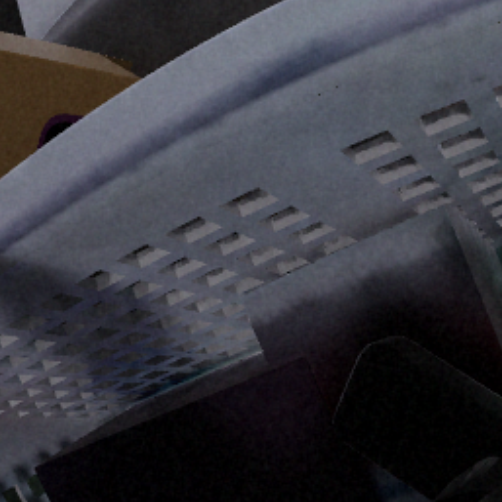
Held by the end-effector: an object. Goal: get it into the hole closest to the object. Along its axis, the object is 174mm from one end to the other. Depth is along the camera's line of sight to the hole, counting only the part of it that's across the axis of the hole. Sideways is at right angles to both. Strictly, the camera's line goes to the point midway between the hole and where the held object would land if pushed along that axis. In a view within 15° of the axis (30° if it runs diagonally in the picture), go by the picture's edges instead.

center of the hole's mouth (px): (62, 164)
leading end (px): (357, 379)
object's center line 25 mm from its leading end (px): (460, 446)
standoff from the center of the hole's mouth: 110.5 mm
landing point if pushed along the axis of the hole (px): (71, 165)
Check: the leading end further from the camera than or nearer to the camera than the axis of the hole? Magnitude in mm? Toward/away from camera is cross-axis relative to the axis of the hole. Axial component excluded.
further, 3.2 mm
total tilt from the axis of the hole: 0 degrees
